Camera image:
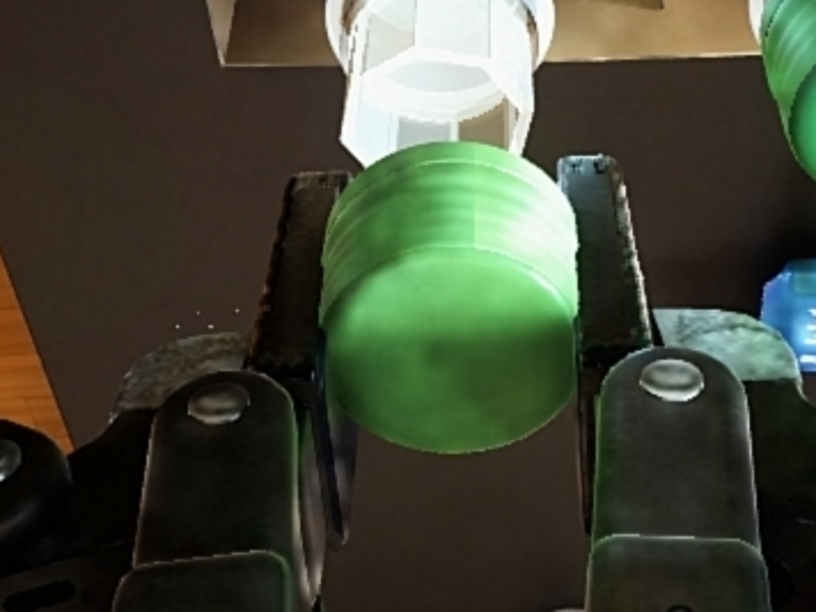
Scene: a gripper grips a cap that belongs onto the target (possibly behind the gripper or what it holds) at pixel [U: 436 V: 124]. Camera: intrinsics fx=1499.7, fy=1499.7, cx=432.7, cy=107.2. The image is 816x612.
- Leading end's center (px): (452, 247)
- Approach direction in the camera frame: [0.02, -0.61, 0.79]
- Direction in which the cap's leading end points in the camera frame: [0.02, -0.52, 0.86]
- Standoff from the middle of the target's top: 12.2 mm
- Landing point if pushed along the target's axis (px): (453, 169)
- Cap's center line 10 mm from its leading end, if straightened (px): (451, 317)
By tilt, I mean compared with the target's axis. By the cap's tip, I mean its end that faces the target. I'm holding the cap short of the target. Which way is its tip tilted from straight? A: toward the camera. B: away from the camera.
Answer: B
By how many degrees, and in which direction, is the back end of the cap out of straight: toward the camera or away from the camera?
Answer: 6°, toward the camera
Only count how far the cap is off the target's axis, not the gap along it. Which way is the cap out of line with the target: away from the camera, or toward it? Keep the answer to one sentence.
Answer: It is out of line away from the camera.
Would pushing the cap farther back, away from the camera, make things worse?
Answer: Yes
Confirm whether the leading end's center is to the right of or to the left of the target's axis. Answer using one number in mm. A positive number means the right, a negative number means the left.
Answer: 2.0
